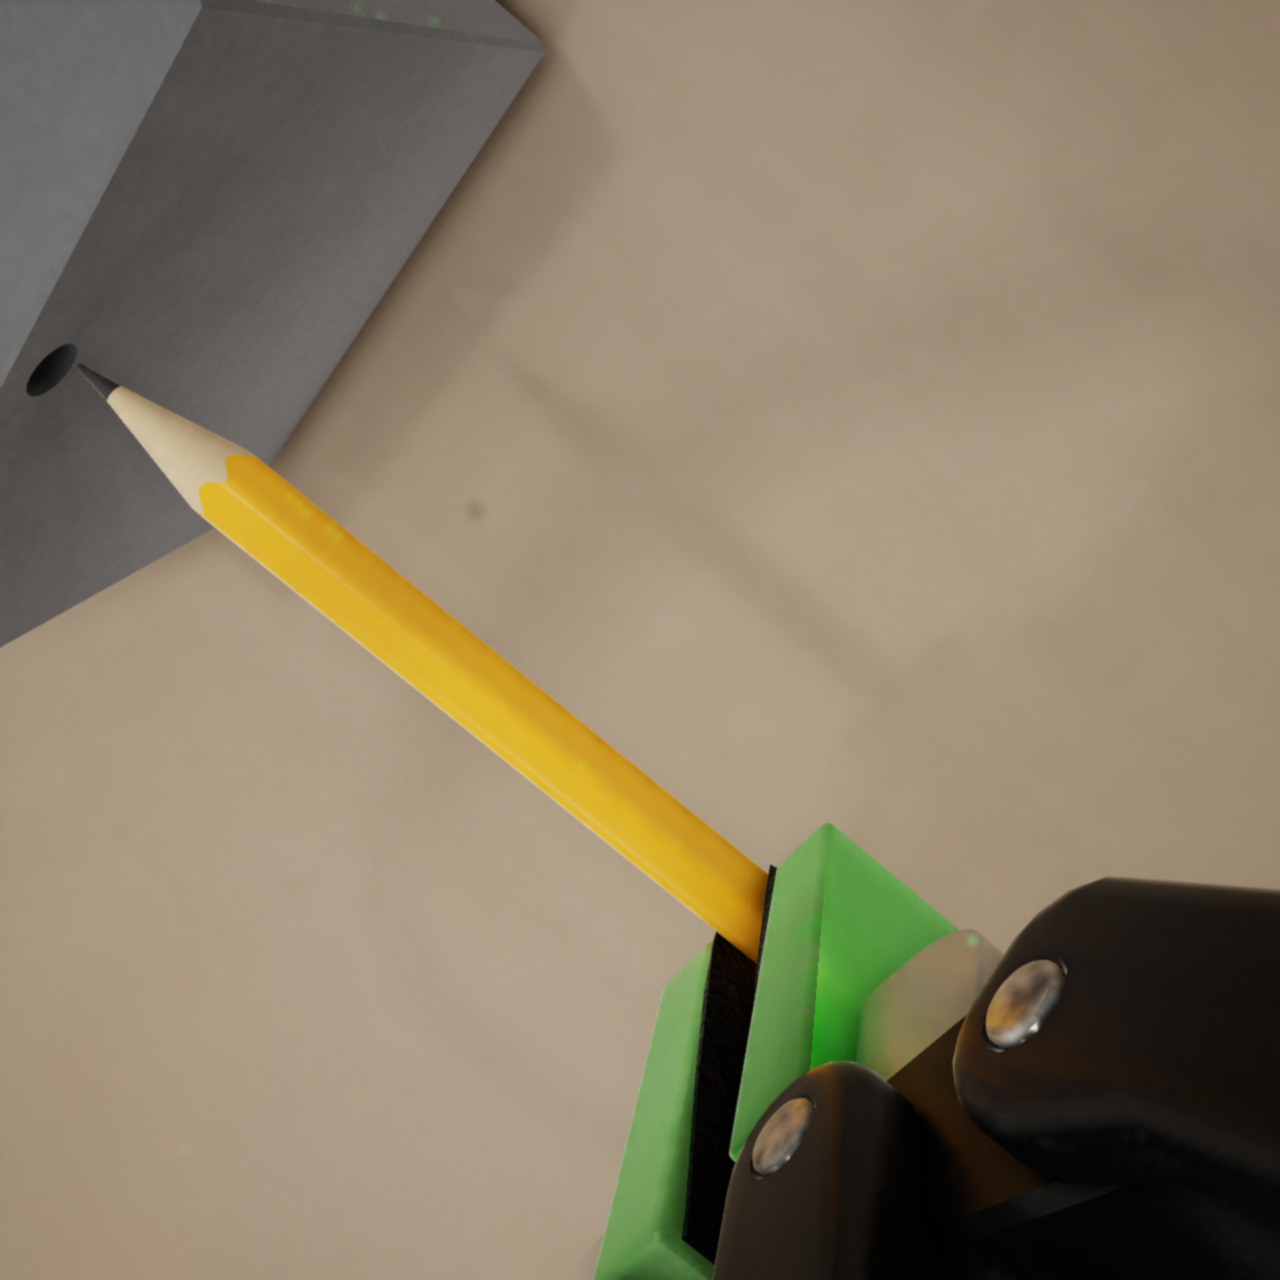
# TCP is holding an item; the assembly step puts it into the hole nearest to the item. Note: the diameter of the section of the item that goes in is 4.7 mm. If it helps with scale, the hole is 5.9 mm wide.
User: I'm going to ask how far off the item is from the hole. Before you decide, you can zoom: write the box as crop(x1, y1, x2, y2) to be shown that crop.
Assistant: crop(0, 220, 380, 600)
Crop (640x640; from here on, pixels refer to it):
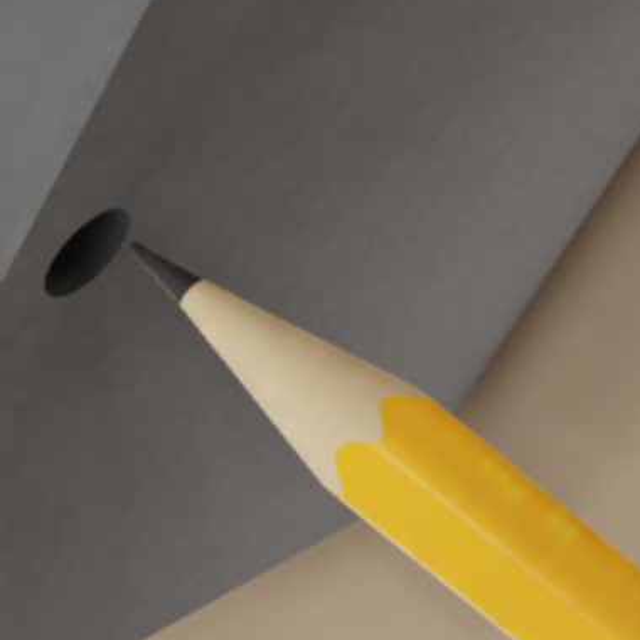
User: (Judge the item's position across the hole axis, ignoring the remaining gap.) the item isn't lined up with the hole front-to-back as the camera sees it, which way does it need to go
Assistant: back, away from the camera
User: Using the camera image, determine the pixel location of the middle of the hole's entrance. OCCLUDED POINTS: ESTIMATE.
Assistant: (88, 252)
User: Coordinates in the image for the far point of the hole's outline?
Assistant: (105, 266)
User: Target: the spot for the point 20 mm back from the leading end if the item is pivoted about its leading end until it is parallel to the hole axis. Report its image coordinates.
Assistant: (439, 498)
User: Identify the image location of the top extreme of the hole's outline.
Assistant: (127, 210)
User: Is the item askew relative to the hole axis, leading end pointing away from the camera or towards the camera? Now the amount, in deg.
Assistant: 1° towards
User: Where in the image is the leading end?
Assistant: (129, 242)
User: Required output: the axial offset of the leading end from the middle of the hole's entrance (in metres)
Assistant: 0.003
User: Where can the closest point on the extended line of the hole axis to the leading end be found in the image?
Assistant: (128, 286)
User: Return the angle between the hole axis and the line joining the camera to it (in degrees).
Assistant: 69
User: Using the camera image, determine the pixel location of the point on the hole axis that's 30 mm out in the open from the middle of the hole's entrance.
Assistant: (537, 624)
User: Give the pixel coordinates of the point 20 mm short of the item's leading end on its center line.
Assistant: (443, 496)
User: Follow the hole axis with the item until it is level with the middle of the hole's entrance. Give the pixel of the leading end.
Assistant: (88, 207)
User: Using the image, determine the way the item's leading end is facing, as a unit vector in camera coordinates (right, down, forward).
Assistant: [-0.77, -0.63, -0.09]
